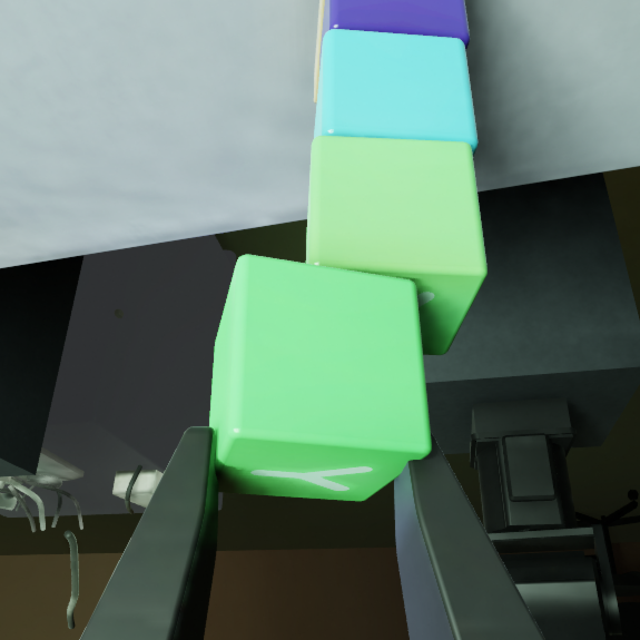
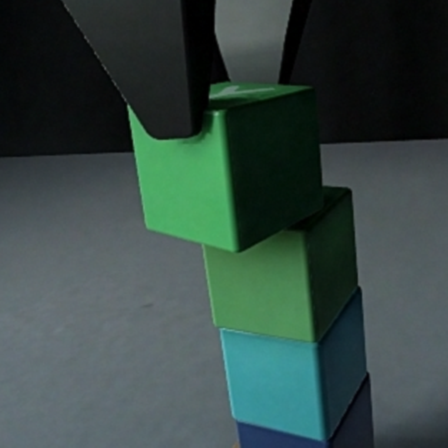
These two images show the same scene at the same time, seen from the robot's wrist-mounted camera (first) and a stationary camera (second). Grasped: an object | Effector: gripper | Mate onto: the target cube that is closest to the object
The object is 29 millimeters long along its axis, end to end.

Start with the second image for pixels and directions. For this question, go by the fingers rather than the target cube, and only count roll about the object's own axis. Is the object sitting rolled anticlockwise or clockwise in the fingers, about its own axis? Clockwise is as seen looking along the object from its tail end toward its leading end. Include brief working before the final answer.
Across its leading end, its midline runs from x=188, y=242 to x=280, y=198
Square in the fingers, that would run from x=200, y=245 to x=269, y=197
So it's rolled about 13° clockwise
So: Clockwise

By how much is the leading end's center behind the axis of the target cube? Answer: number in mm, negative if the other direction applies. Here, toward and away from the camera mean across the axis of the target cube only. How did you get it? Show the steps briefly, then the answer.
The second image: leading end at x=238, y=218, target cube at x=279, y=202
The first image: leading end at x=307, y=313, target cube at x=386, y=317
Let g be the gap along the axis, d the offset away from the second image's camera, and s the offset to the right in the second image
s ≈ -10.0 mm
In the second image it looks -2.6 mm out along the axis: 0.93 g + 0.36 d + 0.01 s = -2.6
In the first image it looks -13.6 mm across the axis (right is positive): 0.93 d + 0.38 s = -13.6
Solving: g = 1.4 mm, d = -10.5 mm
So: -10.5

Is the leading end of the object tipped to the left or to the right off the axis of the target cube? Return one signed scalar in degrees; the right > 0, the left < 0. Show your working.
Leading end at x=238, y=218
20 mm back along its center line: x=229, y=134
If it were straight, that would be at x=227, y=135
The difference has a component of 1.3 px to the right
At about 4.67 px/mm, that's 1.3 / 4.67 = 0.3 mm
Its tail end leans asin(0.3 / 20) = 1° that way, so its leading end points to the left
So: -1

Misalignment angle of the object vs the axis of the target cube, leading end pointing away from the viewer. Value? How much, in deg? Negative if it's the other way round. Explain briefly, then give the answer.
Leading end at x=238, y=218
20 mm back along its center line: x=229, y=134
If it were straight, that would be at x=227, y=135
The difference has a component of 0.5 px away from the viewer
At about 1.08 px/mm, that's 0.5 / 1.08 = 0.5 mm
Its tail end leans asin(0.5 / 20) = 1° that way, so its leading end points toward the viewer
So: -1

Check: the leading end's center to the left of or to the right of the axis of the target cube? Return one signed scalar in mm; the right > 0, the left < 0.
-10.0

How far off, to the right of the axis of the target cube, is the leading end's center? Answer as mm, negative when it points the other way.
-10.0

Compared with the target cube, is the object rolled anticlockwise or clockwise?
Clockwise

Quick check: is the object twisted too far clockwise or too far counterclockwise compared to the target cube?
clockwise
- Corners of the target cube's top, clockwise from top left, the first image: x=308, y=265, x=491, y=272, x=447, y=358, x=302, y=352
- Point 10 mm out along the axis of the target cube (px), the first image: x=388, y=366
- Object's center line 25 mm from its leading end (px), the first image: x=308, y=448
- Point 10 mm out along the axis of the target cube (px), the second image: x=275, y=165
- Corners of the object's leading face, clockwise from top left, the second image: x=143, y=230, x=238, y=190, x=327, y=207, x=238, y=256
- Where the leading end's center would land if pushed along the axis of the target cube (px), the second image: x=239, y=224
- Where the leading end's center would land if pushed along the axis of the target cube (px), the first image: x=308, y=306
